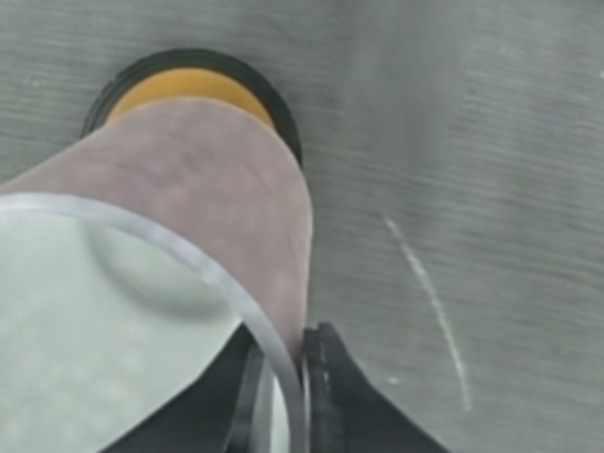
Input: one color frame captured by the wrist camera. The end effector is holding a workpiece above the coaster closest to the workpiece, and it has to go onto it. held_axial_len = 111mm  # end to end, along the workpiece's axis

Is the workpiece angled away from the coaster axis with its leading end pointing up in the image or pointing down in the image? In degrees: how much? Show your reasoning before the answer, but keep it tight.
Leading end at (194, 209)
50 mm back along its center line: (150, 281)
If it were straight, that would be at (147, 234)
The difference has a component of 47.2 px down in the image
At about 4.22 px/mm, that's 47.2 / 4.22 = 11.2 mm
Its back end leans asin(11.2 / 50) = 13° that way, so its leading end points up in the image
Answer: Up, 13°
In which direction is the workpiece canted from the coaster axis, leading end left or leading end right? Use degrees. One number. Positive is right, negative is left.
0
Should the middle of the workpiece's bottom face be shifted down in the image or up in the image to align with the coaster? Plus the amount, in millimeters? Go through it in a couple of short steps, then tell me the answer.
Leading end at (194, 209), coaster at (186, 163)
Gap along the axis ≈ 58.4 mm
Pushed straight on, it lands at (229, 189)
Its miss has a component of 26.8 px down in the image
Scale that way ≈ 2.76 px/mm
Offset = 26.8 / 2.76 = 9.7 mm
Answer: Up, 9.7 mm
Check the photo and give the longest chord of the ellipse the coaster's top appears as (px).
230 px
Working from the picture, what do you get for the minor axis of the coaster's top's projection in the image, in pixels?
223 px
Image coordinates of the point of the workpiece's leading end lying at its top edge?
(187, 95)
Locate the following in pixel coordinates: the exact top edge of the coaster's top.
(185, 46)
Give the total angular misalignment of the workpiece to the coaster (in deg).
13°
